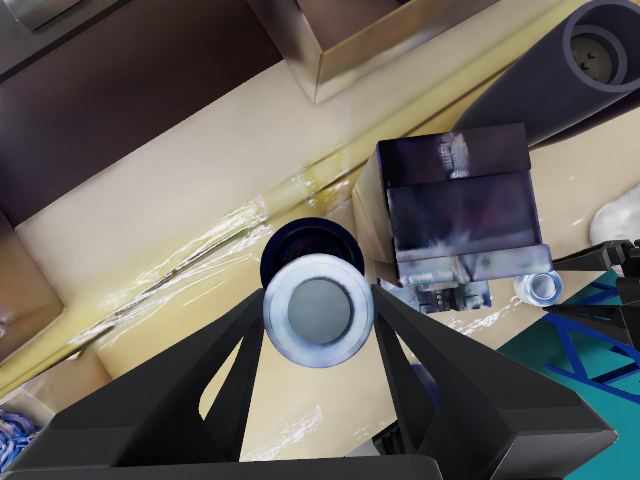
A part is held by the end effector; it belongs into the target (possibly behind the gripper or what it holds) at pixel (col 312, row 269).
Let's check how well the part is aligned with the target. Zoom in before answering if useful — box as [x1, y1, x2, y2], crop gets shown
[230, 130, 500, 400]
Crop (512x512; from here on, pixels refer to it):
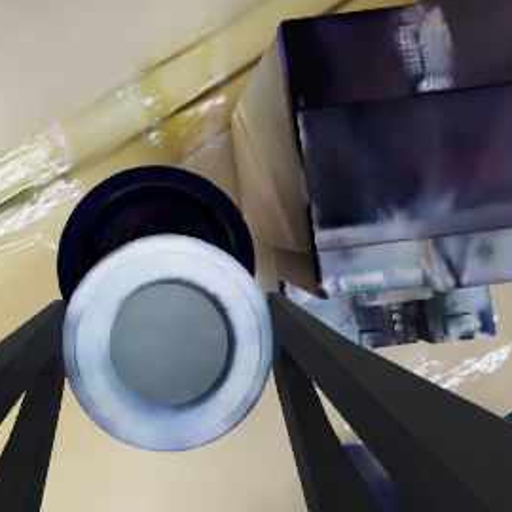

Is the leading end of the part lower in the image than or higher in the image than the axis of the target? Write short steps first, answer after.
Leading end at [167, 329], target at [155, 264]
Gap along the axis ≈ 21.4 mm
Pushed straight in, it lands at [168, 314]
Its miss has a component of 49.6 px toward the bottom of the picture
Scale that way ≈ 2.73 px/mm
Offset = 49.6 / 2.73 = 18.2 mm
Final answer: Lower

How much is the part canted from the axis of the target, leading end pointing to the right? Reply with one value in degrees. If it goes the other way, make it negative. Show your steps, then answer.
Leading end at [167, 329]
10 mm back along its center line: [168, 339]
If it were straight, that would be at [167, 339]
The difference has a component of 0.7 px to the right
At about 3.48 px/mm, that's 0.7 / 3.48 = 0.2 mm
Its rear end leans asin(0.2 / 10) = 1° that way, so its leading end points to the left
Final answer: -1

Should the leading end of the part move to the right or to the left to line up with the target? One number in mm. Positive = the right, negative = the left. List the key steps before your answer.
Leading end at [167, 329], target at [155, 264]
Gap along the axis ≈ 21.4 mm
Pushed straight in, it lands at [168, 314]
Its miss has a component of 12.7 px to the right
Scale that way ≈ 2.71 px/mm
Offset = 12.7 / 2.71 = 4.7 mm
Final answer: -4.7

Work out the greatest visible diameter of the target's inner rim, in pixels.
169

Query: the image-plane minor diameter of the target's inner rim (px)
165

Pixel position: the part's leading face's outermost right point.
[263, 329]

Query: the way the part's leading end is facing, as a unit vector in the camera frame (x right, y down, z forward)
[-0.02, 0.04, 1.00]

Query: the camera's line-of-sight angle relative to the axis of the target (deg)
6

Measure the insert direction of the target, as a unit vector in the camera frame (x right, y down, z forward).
[0.00, 0.04, 1.00]

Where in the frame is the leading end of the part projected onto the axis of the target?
[152, 271]
